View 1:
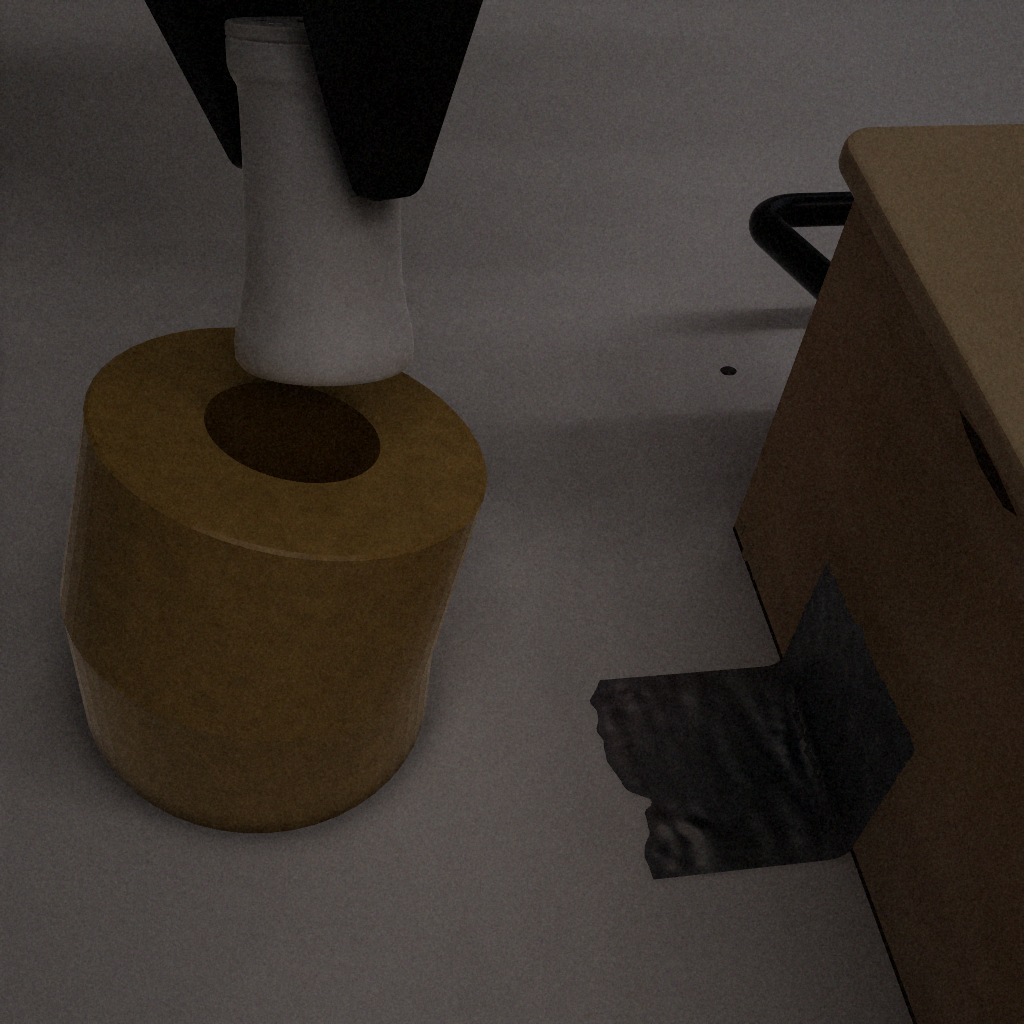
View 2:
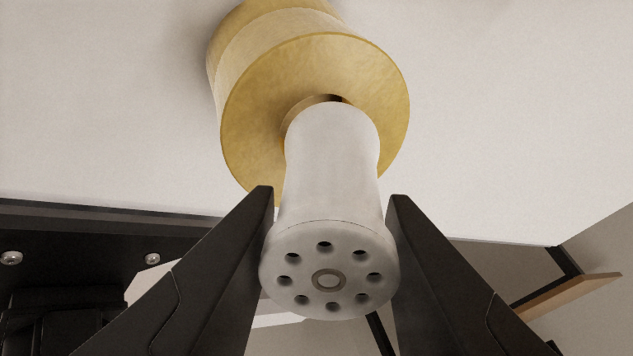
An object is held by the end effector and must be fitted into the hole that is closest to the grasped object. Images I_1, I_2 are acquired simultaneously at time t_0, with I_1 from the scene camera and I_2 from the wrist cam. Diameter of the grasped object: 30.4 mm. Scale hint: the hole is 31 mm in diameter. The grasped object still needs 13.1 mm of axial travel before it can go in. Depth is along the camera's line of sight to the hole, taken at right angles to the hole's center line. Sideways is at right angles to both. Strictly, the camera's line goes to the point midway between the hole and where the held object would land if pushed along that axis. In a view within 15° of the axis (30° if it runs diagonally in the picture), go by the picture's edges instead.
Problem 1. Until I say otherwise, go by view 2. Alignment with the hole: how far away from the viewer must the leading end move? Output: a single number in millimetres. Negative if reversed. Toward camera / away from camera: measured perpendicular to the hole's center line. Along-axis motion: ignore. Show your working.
View 2: leading end at [331, 142], hole at [320, 134]
View 1: leading end at [325, 363], hole at [293, 430]
Let g be the gap along the axis, d the offset away from view 2's camera, and s the offset to the right in view 2
s ≈ 1.7 mm
In view 2 it looks 4.2 mm out along the axis: 0.54 g + 0.84 d - 0.01 s = 4.2
In view 1 it looks 12.5 mm out along the axis: 0.84 g - 0.51 d - 0.16 s = 12.5
Solving: g = 13.1 mm, d = -3.4 mm
So: 3.4
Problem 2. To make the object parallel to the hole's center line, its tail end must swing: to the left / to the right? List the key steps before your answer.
Leading end at [331, 142]
50 mm back along its center line: [329, 259]
If it were straight, that would be at [400, 251]
The difference has a component of 64.5 px to the left
At about 4.56 px/mm, that's 64.5 / 4.56 = 14.1 mm
Its tail end leans asin(14.1 / 50) = 16° that way, so its leading end points to the right
So: right
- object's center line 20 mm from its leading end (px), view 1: [323, 247]
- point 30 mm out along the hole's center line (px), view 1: [328, 279]
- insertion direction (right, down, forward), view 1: [-0.27, 0.79, 0.55]
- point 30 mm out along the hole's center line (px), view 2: [349, 180]
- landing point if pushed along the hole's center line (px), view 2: [320, 125]
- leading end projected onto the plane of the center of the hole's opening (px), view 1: [310, 425]
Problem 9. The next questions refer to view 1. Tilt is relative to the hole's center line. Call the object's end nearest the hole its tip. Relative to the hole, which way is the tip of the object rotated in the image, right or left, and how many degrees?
Right, 13 degrees
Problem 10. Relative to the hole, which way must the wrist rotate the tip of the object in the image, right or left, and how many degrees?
Left, 13 degrees
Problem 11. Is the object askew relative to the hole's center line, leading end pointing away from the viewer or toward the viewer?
toward
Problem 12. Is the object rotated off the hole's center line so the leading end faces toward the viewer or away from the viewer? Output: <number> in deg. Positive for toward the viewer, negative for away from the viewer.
13
